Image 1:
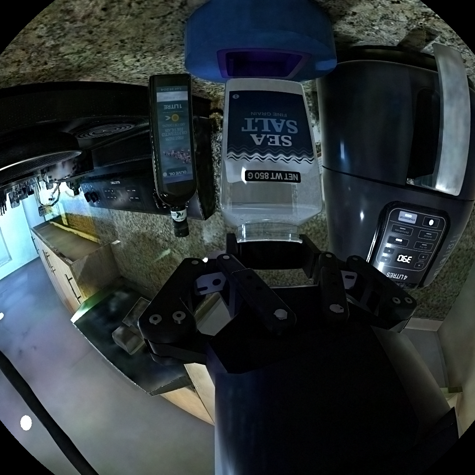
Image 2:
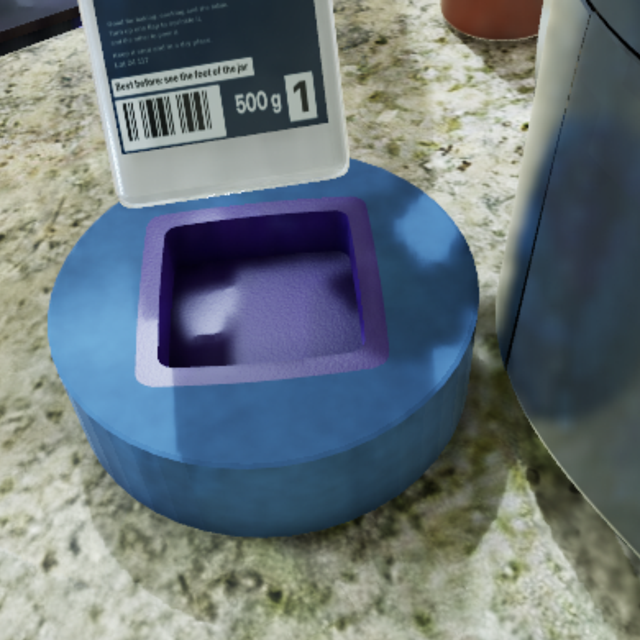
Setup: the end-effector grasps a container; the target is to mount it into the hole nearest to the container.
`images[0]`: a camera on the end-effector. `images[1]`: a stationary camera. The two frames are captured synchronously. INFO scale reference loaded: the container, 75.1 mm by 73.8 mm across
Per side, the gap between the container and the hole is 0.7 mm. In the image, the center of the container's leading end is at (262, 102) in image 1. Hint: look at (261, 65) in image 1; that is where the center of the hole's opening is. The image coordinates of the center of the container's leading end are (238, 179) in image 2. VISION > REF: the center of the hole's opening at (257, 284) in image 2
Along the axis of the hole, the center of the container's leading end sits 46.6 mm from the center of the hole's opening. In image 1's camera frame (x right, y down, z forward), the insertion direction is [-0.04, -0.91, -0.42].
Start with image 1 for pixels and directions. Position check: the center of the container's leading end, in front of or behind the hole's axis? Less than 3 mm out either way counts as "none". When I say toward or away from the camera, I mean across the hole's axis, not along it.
In front
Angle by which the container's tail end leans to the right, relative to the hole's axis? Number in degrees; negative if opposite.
1
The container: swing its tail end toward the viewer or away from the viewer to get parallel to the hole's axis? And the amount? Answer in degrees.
Away, 32°
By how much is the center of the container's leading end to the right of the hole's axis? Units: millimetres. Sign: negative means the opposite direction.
-1.0
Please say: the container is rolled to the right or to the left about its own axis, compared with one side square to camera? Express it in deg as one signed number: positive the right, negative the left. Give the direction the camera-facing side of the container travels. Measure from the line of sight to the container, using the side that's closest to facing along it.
7
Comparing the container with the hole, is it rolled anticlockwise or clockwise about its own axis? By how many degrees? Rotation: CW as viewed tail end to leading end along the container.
Anticlockwise, 1°
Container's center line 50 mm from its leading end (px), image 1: (264, 139)
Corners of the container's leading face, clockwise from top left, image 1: (225, 77), (302, 81), (288, 124), (229, 122)
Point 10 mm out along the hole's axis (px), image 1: (261, 73)
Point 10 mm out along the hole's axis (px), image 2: (255, 265)
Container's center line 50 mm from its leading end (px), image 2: (214, 24)
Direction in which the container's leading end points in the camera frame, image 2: [0.15, 0.94, 0.31]
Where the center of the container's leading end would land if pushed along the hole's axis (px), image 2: (253, 275)
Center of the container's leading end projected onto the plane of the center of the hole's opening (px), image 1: (259, 63)
